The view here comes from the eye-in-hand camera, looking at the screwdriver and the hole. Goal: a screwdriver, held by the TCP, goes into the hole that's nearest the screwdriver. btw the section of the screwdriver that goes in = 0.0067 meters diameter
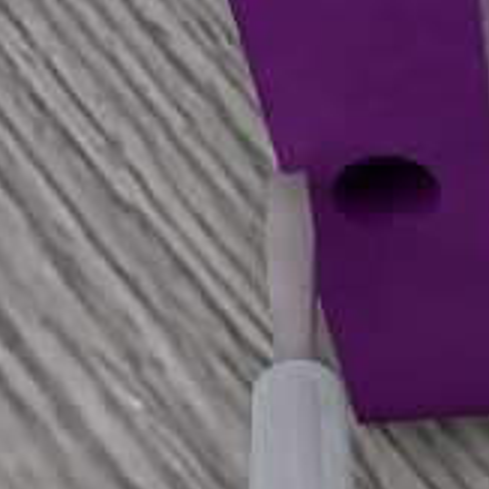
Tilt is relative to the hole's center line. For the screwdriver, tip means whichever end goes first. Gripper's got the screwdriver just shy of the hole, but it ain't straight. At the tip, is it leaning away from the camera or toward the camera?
Away

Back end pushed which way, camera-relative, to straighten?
Away from the camera.

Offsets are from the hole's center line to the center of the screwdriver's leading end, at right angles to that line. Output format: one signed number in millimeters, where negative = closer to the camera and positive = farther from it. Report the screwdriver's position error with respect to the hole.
-2

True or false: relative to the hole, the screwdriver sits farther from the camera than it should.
False

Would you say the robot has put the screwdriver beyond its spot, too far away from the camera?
No

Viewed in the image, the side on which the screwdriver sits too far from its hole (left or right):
Left

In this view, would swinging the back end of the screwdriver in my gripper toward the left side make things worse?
No
